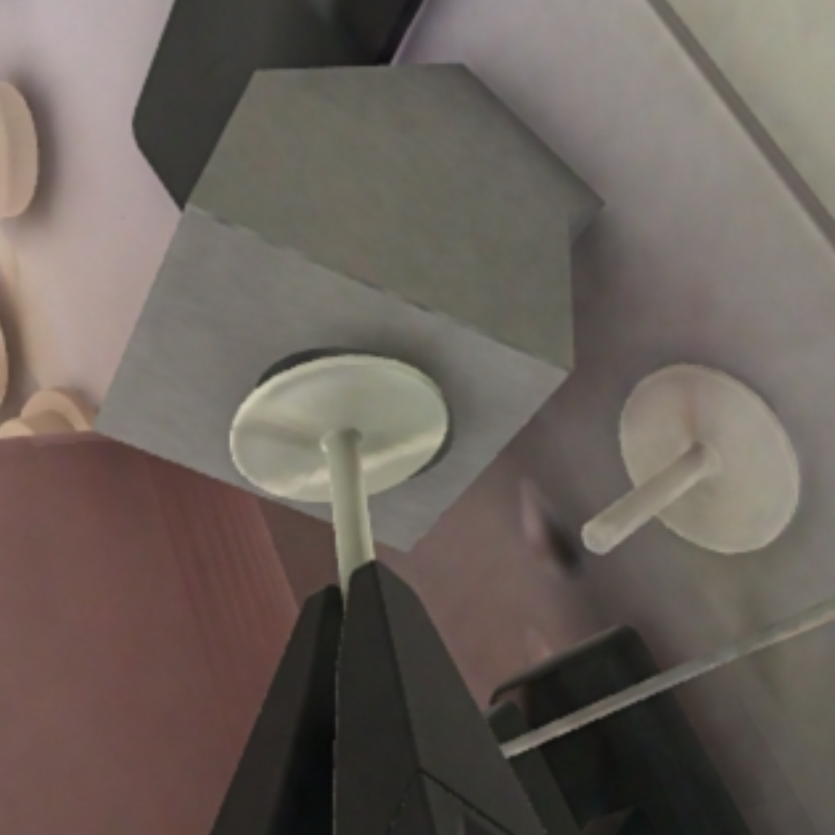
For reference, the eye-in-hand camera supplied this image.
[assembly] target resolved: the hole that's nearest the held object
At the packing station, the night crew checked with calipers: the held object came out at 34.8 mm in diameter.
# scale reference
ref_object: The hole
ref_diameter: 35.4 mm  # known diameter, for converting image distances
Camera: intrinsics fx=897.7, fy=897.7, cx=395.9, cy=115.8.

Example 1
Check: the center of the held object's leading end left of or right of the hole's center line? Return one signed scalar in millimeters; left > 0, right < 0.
2
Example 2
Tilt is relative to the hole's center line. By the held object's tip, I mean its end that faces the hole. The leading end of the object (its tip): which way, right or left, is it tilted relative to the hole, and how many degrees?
Left, 16.4°
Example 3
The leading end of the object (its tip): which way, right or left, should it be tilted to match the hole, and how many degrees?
Right, 16.4°
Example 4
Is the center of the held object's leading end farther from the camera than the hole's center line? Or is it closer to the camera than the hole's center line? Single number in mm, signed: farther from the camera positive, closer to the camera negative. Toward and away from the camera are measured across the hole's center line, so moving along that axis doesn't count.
-7
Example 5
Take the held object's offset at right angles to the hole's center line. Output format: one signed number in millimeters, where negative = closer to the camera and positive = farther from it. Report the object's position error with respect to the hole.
-7
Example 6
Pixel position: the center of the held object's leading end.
x=340, y=426
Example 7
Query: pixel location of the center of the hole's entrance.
x=353, y=419
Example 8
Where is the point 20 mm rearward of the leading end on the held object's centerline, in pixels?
x=354, y=543
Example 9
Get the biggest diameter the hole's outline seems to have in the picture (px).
205 px
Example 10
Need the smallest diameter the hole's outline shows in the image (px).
130 px
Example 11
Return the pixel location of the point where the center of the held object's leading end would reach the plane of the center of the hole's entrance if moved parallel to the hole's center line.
x=347, y=390
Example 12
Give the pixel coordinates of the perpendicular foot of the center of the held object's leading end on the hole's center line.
x=345, y=455
